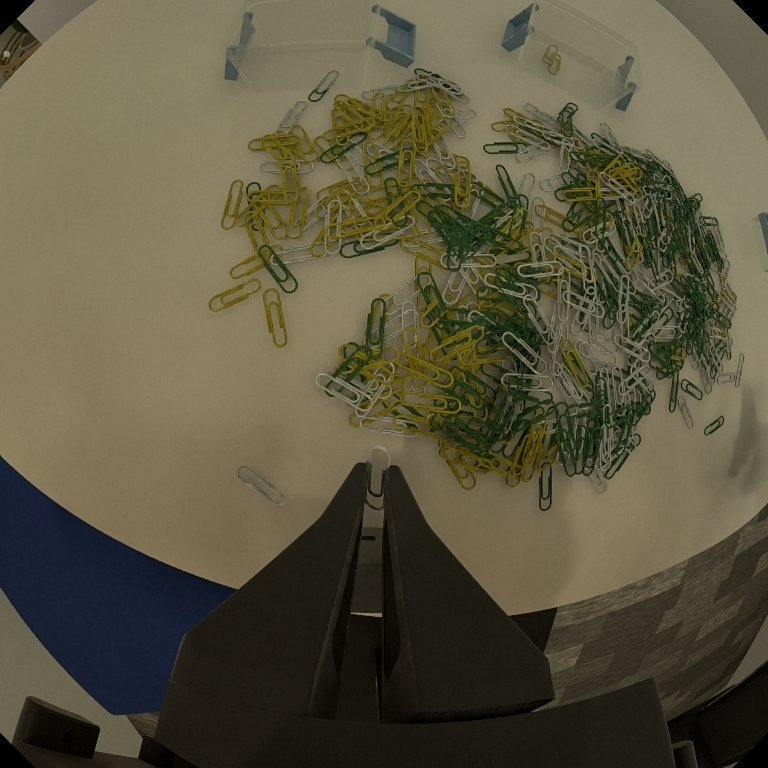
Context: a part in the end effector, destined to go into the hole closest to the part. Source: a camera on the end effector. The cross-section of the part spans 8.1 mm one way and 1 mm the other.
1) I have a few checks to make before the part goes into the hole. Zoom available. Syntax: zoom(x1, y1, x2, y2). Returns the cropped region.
zoom(280, 400, 490, 610)
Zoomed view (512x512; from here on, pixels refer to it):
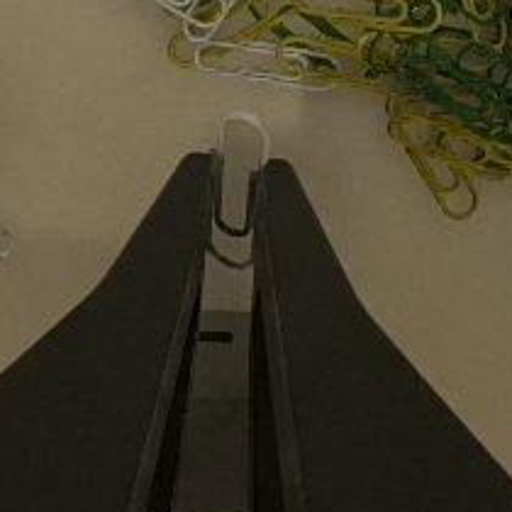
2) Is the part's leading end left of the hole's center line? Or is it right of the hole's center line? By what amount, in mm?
right, 3.1 mm
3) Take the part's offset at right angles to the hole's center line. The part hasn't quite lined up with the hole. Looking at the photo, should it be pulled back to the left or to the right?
It should be pulled back to the left.
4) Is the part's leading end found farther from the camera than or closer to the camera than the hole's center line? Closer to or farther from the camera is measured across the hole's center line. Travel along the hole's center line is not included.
closer
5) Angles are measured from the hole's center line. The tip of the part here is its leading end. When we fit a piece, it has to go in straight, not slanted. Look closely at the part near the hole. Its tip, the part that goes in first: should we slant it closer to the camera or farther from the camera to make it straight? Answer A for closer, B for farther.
A
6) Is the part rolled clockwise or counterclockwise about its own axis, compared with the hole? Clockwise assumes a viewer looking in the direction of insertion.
clockwise
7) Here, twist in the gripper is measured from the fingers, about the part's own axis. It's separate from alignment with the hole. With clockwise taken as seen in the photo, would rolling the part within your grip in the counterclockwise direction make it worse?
No
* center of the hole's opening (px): [203, 336]
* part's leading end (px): [229, 266]
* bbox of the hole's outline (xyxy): [174, 330, 233, 342]
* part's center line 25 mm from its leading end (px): [239, 136]
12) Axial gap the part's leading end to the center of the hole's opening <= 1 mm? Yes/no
no
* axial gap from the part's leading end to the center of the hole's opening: 23.1 mm
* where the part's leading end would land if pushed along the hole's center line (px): [220, 374]
